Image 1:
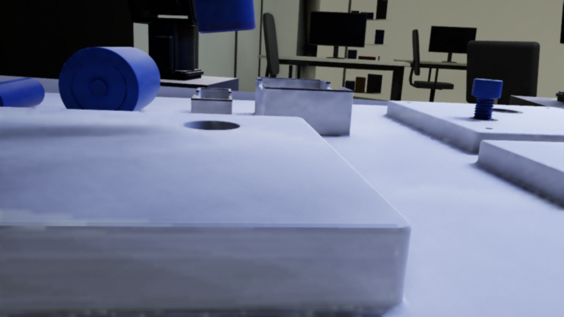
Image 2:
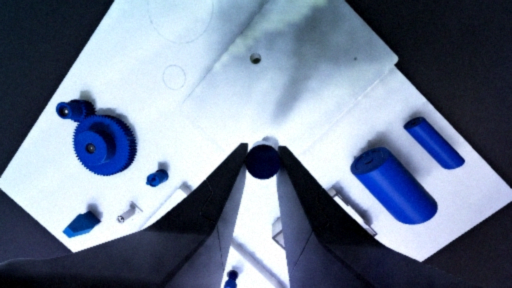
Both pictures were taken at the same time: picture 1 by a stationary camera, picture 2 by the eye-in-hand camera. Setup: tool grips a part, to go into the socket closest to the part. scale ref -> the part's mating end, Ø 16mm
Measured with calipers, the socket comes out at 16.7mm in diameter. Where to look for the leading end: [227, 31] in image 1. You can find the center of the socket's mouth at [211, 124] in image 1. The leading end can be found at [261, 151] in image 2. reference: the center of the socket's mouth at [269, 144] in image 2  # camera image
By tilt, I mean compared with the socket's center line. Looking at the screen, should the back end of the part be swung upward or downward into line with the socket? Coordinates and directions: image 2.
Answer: downward
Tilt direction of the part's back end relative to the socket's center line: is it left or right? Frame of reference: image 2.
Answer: Right
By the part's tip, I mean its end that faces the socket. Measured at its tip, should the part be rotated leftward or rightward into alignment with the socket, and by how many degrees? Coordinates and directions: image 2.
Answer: Rightward, 4°
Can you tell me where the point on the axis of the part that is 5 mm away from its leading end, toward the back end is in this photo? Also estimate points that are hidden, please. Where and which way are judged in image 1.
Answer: [225, 13]
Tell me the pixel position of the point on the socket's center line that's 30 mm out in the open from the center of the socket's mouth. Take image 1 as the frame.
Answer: [213, 21]
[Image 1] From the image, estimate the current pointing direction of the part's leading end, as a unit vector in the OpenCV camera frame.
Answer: [0.07, 0.96, 0.26]
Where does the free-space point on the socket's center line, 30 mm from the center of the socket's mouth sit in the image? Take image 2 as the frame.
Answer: [268, 151]
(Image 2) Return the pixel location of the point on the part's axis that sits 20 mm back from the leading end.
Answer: [261, 154]
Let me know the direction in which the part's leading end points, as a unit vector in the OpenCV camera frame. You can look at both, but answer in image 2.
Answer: [0.02, -0.05, 1.00]
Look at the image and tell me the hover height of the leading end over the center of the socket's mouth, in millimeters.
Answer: 27
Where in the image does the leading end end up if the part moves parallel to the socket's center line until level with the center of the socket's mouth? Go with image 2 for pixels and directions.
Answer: [263, 145]
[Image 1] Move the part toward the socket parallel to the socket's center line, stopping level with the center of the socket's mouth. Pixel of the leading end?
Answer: [225, 127]
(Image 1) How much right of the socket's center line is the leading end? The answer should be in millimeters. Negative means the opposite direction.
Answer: 4
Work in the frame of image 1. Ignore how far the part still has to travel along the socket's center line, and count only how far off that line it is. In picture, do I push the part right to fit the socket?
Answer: No
